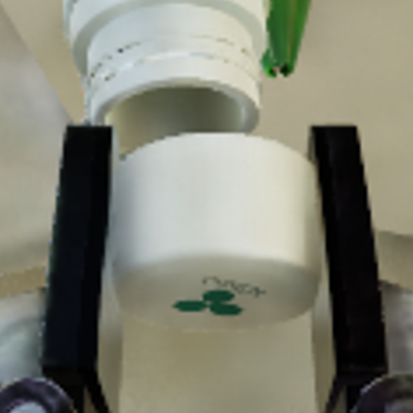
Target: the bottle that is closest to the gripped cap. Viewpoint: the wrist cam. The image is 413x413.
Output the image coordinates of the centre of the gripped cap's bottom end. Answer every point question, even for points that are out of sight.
(215, 184)
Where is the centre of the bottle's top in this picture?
(175, 124)
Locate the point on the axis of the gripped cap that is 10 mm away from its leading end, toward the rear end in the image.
(215, 248)
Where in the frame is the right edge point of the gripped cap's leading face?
(321, 183)
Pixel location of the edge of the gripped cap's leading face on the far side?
(217, 230)
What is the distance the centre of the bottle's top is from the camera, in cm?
13.6 cm
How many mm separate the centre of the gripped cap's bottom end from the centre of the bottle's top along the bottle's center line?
10 mm
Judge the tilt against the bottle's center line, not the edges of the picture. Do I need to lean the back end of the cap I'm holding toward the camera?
No.
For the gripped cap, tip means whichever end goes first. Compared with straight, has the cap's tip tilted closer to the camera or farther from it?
Farther from the camera.
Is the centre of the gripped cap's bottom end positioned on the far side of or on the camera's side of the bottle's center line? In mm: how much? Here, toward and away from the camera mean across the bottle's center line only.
0 mm
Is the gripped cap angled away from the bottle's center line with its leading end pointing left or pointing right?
Right
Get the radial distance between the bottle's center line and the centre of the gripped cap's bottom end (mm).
5
